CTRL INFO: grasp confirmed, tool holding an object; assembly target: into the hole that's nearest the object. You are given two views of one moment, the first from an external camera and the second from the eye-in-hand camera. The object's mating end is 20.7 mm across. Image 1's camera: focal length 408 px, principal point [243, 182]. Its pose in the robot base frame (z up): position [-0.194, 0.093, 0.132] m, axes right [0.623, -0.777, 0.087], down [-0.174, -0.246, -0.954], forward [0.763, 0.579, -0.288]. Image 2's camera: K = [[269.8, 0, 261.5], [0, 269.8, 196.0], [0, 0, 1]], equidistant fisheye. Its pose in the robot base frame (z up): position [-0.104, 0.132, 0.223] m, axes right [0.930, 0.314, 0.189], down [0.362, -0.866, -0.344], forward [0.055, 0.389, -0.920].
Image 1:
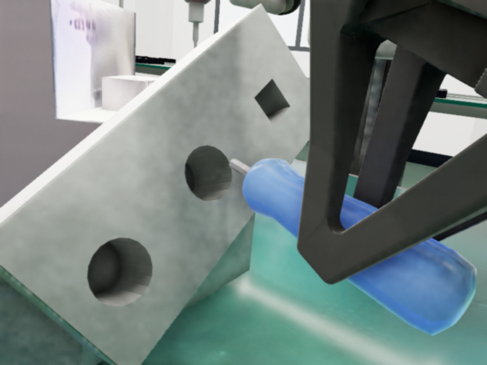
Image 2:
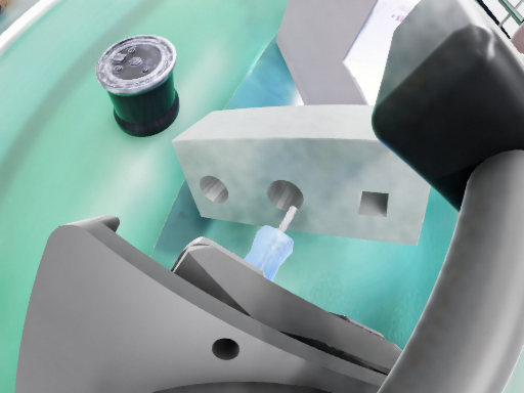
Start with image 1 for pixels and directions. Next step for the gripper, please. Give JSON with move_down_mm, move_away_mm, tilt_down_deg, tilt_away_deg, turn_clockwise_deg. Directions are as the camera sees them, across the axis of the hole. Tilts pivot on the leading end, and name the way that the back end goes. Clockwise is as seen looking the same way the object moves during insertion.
{"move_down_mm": 1.9, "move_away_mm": -7.2, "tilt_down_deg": -30, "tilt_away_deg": 1, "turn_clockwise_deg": 0}
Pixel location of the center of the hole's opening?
[209, 173]
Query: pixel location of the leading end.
[233, 163]
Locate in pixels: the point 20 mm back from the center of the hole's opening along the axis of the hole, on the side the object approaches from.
[242, 166]
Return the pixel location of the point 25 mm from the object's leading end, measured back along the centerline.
[278, 191]
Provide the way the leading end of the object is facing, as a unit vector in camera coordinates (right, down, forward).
[-0.63, -0.41, 0.66]
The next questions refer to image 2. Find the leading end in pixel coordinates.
[294, 207]
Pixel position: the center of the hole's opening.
[284, 196]
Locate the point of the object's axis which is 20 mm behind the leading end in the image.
[275, 240]
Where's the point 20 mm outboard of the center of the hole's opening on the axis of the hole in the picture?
[271, 220]
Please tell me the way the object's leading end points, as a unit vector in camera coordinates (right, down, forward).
[0.50, -0.83, 0.25]
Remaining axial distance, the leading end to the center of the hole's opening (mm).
6.4 mm
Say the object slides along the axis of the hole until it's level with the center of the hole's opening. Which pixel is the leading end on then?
[297, 200]
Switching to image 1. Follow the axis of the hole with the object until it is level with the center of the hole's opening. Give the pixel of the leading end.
[223, 165]
